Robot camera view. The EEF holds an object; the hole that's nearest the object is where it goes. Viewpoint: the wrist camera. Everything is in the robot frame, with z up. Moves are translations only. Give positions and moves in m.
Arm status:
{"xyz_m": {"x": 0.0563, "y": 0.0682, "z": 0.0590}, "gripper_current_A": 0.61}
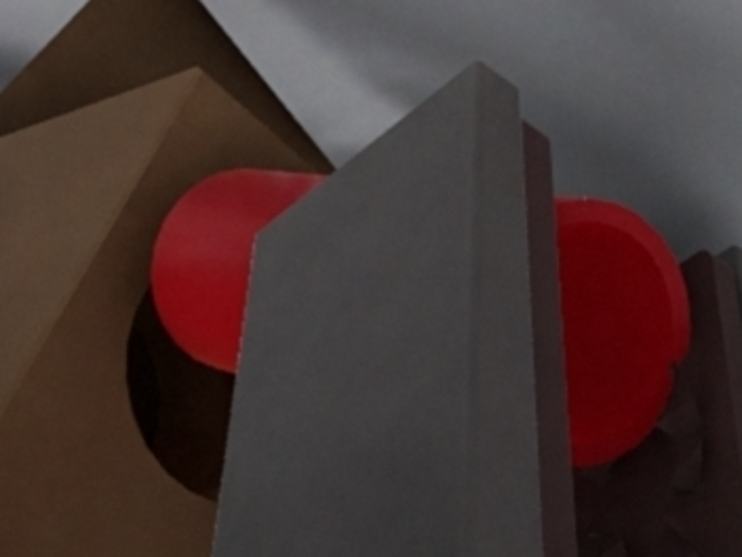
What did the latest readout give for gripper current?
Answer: 0.61 A
